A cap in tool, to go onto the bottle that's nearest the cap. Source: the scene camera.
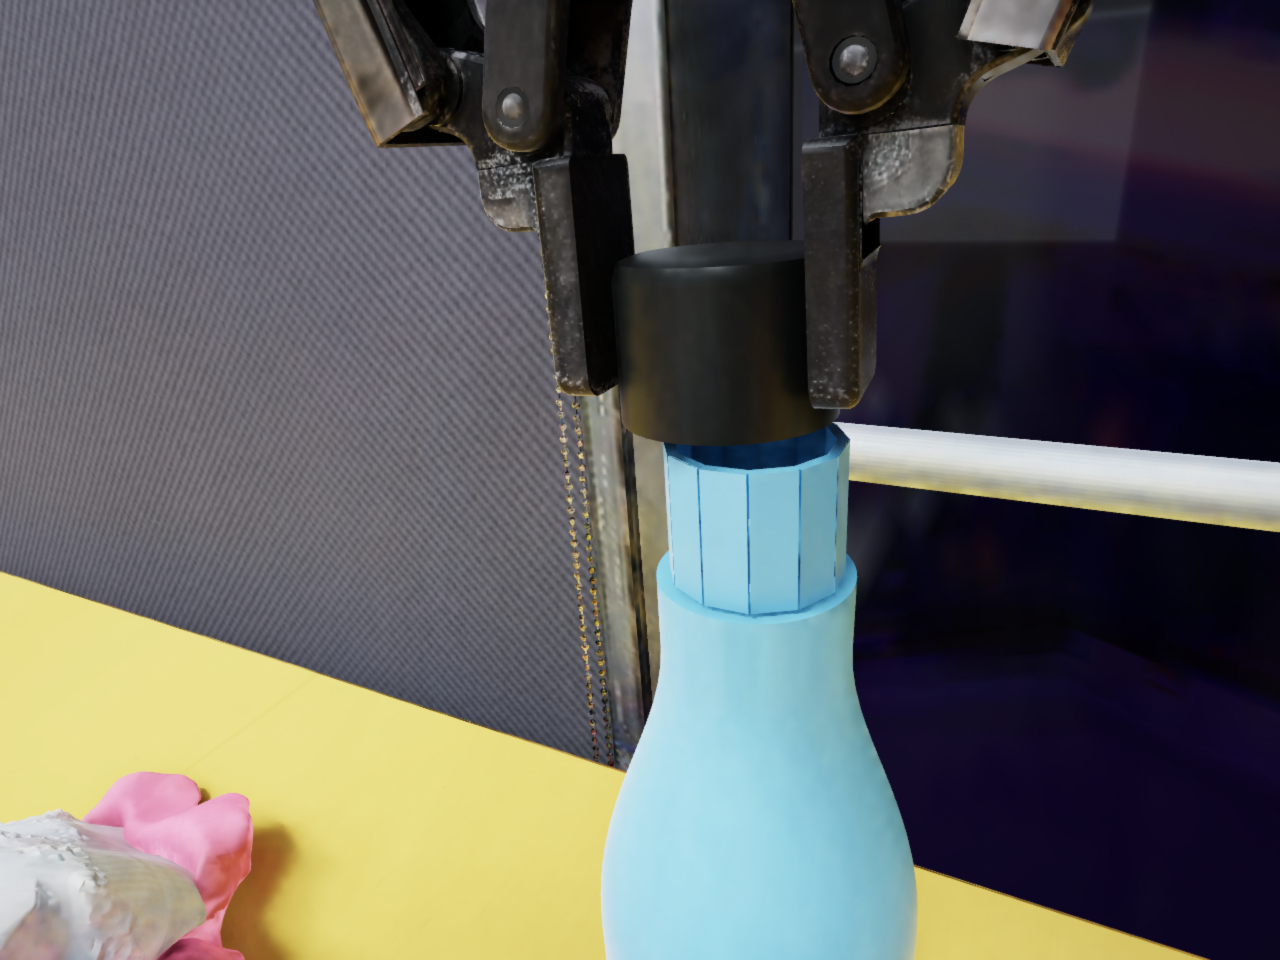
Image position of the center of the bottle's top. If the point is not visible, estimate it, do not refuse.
(754, 438)
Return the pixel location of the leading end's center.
(729, 414)
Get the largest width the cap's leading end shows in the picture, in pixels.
218 px
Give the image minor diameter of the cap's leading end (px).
56 px
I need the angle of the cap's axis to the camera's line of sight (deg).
74.8°
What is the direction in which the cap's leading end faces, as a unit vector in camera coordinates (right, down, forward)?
[0.07, 0.94, 0.33]
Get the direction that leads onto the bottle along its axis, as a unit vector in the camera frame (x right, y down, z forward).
[0.07, 0.92, 0.39]
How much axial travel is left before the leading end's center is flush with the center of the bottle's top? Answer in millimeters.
3.6 mm
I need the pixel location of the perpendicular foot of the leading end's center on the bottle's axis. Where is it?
(754, 418)
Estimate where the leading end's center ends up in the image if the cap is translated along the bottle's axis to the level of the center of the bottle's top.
(729, 433)
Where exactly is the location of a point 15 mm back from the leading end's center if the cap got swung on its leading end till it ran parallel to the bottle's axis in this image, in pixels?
(727, 328)
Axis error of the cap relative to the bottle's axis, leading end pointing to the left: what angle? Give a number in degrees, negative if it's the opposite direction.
-0.9
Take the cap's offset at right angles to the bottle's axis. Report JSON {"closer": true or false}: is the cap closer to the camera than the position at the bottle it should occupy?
{"closer": false}
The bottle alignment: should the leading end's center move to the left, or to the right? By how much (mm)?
right, 4.3 mm
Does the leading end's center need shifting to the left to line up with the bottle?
no
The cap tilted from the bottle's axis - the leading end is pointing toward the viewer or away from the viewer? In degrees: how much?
toward, 3.4°
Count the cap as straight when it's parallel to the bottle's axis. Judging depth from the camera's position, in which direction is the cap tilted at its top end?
Away from the camera's position
